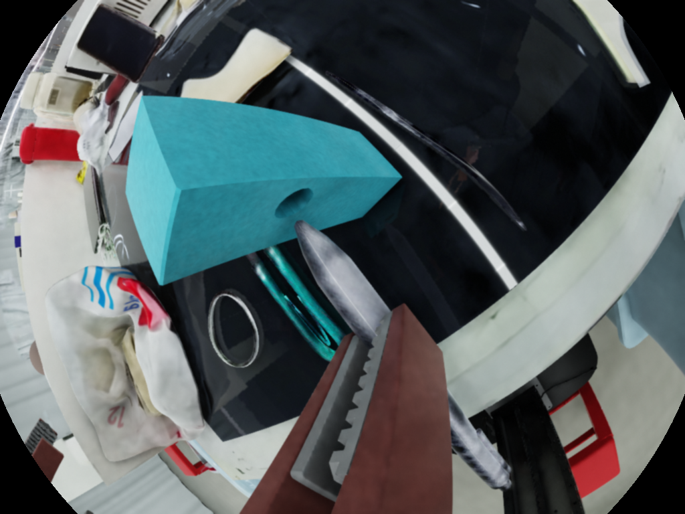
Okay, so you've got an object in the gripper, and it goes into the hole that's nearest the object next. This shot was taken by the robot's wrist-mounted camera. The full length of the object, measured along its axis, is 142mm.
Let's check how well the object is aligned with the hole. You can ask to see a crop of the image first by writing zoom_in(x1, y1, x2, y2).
zoom_in(200, 170, 410, 380)
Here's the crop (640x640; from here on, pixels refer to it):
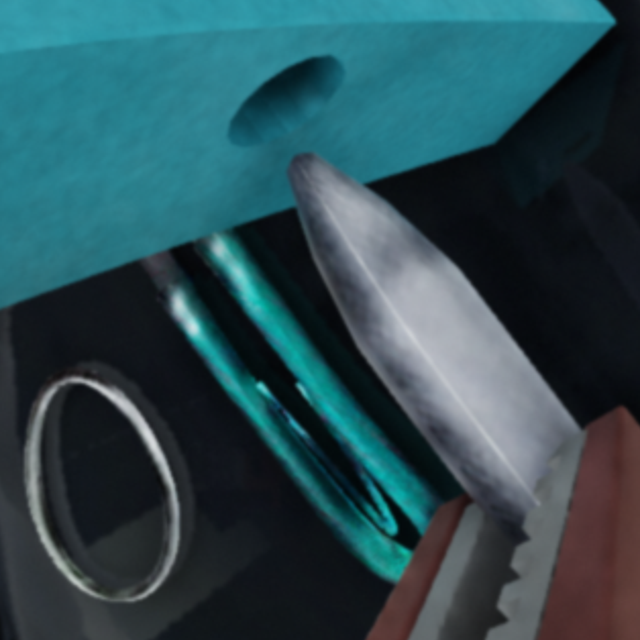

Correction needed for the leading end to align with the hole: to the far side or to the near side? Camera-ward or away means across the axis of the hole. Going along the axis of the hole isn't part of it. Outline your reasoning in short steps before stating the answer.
Leading end at (293, 154), hole at (288, 102)
Gap along the axis ≈ 1.7 mm
Pushed straight in, it lands at (282, 139)
Its miss has a component of 25.7 px to the far side
Scale that way ≈ 4.61 px/mm
Offset = 25.7 / 4.61 = 5.6 mm
Final answer: Near side

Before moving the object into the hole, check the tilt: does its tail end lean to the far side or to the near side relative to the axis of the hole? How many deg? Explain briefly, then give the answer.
If it were straight, the object would be seen about 70° from end-on
It's seen about 77° from end-on
Its tail end leans 77 - 70 = 7° to the far side, so its leading end points to the near side
Final answer: 7° to the far side

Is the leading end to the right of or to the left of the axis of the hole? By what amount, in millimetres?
2.2 mm left

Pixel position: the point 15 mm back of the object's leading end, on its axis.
(400, 295)

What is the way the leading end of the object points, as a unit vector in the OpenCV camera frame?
[-0.61, -0.80, 0.00]

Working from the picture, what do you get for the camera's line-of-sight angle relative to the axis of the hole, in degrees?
67

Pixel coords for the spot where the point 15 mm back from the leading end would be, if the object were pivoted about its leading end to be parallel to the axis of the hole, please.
(399, 294)
